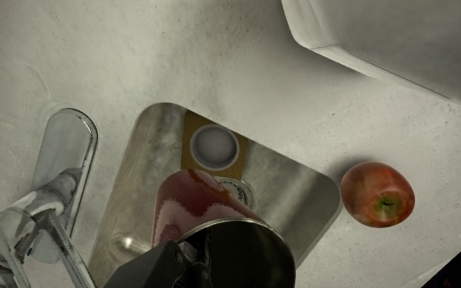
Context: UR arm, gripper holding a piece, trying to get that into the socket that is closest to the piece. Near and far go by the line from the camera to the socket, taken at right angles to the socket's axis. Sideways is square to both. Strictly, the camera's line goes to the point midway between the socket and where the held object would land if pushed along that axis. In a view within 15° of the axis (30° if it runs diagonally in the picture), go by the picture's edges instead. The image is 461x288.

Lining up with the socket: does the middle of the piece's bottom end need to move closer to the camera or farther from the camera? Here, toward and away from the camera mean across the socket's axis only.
farther

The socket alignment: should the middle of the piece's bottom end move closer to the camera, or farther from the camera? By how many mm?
9.8 mm farther

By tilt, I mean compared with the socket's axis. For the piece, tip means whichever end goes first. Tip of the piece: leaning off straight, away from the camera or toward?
Away

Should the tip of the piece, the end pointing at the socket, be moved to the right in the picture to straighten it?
Yes

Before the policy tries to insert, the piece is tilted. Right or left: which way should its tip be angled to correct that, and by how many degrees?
Right, 16.8 degrees

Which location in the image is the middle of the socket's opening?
(214, 148)

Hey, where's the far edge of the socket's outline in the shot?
(206, 166)

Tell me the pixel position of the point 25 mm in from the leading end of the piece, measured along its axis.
(192, 209)

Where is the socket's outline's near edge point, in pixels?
(223, 129)

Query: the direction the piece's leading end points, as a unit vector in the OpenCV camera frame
[-0.30, -0.16, 0.94]

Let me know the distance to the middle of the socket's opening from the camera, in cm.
44.3 cm

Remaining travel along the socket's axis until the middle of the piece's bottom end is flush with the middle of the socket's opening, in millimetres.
Hard to tell at this size: roughly 133 to 178 mm. A closer look would help.
